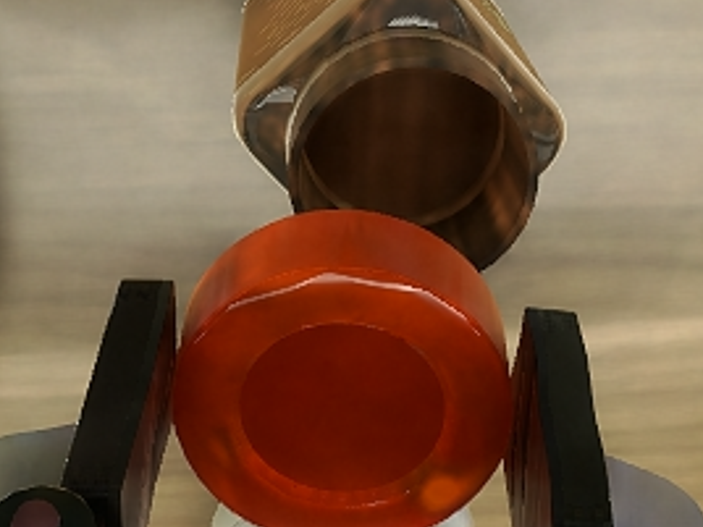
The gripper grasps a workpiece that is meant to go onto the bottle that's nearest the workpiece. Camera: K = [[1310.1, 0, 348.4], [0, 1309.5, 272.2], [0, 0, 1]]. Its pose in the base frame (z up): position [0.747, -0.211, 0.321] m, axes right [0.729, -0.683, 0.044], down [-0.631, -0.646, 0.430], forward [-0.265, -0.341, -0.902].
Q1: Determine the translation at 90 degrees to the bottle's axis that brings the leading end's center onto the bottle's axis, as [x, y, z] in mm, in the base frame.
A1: [19.4, 4.1, 0.0]

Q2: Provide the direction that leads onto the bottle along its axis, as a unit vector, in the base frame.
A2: [0.00, 0.00, -1.00]

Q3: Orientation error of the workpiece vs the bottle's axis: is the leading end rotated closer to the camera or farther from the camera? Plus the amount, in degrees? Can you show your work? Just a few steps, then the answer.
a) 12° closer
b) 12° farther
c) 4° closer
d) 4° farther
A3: If it were straight, the workpiece would be seen about 29° from end-on
It's seen about 33° from end-on
Its tail end leans 33 - 29 = 4° farther from the camera, so its leading end points closer to the camera
Answer: c

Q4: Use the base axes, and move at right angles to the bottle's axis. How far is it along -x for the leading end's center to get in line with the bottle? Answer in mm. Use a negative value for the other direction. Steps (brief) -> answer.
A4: Move right ≈ 13.7 mm, along [0.82, -0.57, 0.00]
Move farther from the camera ≈ -14.4 mm, along [-0.57, -0.82, 0.00]
x: 13.7 × 0.82 + -14.4 × -0.57 = 19.4 mm
Answer: -19.4

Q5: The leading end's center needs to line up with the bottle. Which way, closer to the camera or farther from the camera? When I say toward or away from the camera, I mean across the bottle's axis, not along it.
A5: Closer

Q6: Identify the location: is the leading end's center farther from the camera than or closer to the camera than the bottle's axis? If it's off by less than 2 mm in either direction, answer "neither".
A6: Farther

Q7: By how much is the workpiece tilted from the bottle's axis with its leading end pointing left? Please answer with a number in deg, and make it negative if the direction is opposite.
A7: -3

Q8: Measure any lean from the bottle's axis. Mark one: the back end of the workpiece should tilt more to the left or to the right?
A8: right

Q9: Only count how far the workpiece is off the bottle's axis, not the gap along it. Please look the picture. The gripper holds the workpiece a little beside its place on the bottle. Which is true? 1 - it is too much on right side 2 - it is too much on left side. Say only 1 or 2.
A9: 2

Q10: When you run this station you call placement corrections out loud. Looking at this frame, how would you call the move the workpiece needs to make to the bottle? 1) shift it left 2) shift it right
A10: 2

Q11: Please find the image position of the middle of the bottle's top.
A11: [414, 180]

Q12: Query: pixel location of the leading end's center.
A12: [343, 354]

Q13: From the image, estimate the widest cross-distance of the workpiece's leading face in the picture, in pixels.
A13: 323 px

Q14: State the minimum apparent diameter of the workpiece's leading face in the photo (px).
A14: 274 px

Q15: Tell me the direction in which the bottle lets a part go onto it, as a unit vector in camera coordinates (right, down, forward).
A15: [-0.04, -0.43, 0.90]

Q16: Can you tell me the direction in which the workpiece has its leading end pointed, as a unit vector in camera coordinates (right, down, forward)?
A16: [0.01, -0.48, 0.87]

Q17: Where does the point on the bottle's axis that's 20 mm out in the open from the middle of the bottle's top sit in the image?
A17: [427, 234]

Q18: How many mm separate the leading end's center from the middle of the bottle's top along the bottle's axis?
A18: 23.0 mm

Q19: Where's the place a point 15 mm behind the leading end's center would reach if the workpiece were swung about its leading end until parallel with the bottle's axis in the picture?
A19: [348, 411]

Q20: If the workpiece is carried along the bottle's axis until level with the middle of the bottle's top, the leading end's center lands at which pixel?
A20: [337, 280]
